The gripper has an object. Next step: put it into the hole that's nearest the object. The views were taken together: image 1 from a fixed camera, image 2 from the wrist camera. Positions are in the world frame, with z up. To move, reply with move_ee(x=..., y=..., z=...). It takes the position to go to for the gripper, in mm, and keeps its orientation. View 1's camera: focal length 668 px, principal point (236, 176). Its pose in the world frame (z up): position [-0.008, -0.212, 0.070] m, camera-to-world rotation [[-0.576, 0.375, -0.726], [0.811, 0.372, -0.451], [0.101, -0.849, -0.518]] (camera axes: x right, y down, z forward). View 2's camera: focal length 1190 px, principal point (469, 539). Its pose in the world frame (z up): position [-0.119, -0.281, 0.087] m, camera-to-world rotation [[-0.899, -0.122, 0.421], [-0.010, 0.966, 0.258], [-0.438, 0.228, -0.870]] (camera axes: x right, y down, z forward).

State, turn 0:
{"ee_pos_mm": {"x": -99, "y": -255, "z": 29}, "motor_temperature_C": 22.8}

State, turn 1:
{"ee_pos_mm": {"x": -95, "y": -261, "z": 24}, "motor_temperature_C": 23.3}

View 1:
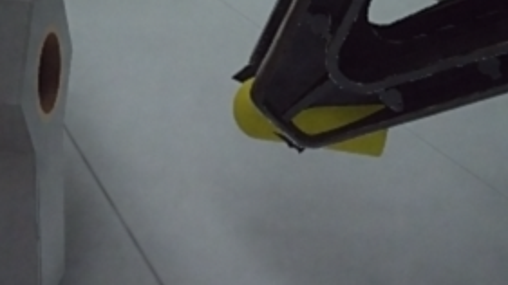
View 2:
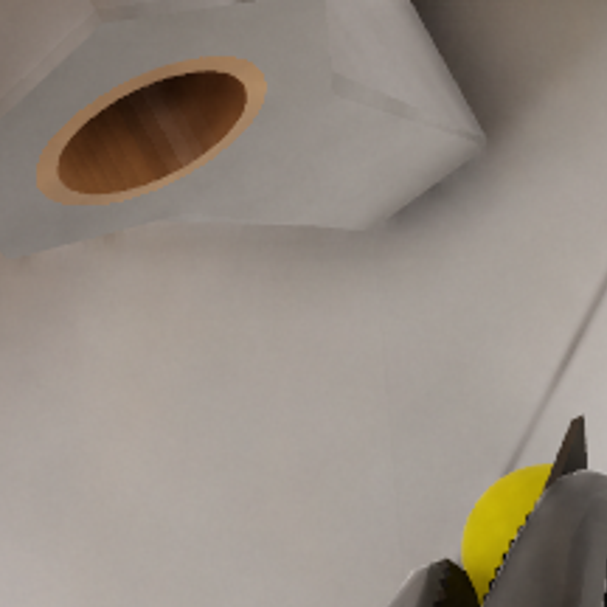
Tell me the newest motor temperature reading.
23.3 C
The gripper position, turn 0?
{"x": -99, "y": -255, "z": 29}
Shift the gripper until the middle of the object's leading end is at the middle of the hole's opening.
move_ee(x=-74, y=-280, z=29)
